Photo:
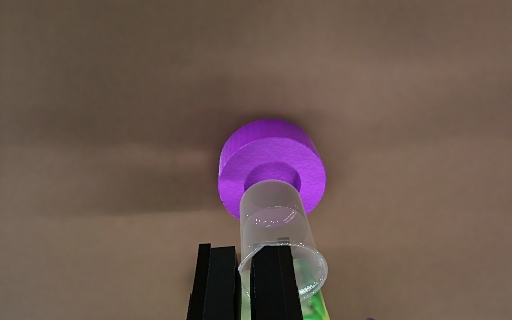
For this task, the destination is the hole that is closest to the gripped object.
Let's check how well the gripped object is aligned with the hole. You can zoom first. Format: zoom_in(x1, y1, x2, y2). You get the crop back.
zoom_in(210, 120, 350, 260)
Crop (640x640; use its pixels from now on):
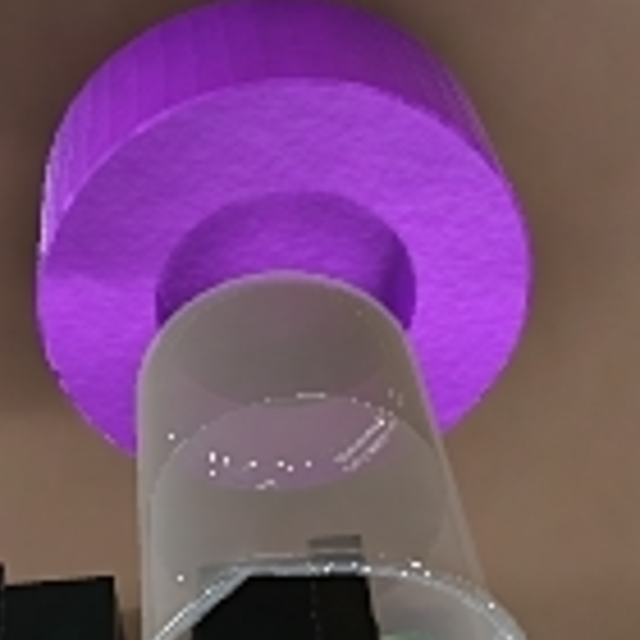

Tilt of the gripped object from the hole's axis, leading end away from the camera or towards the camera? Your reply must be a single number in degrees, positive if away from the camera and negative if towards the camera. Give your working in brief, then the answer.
Leading end at (275, 375)
30 mm back along its center line: (304, 554)
If it were straight, that would be at (304, 553)
The difference has a component of 1.7 px away from the camera
At about 7.15 px/mm, that's 1.7 / 7.15 = 0.2 mm
Its rear end leans asin(0.2 / 30) = 0° that way
So: 0

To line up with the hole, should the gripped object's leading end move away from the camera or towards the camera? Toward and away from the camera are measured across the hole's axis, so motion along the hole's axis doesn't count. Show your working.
Leading end at (275, 375), hole at (286, 303)
Gap along the axis ≈ 17.7 mm
Pushed straight in, it lands at (262, 292)
Its miss has a component of 14.9 px towards the camera
Scale that way ≈ 6.27 px/mm
Offset = 14.9 / 6.27 = 2.4 mm
So: Away

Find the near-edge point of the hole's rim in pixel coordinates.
(267, 191)

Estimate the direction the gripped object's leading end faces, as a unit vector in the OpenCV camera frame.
[-0.06, -0.50, 0.86]

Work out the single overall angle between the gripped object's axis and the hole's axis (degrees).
0 degrees
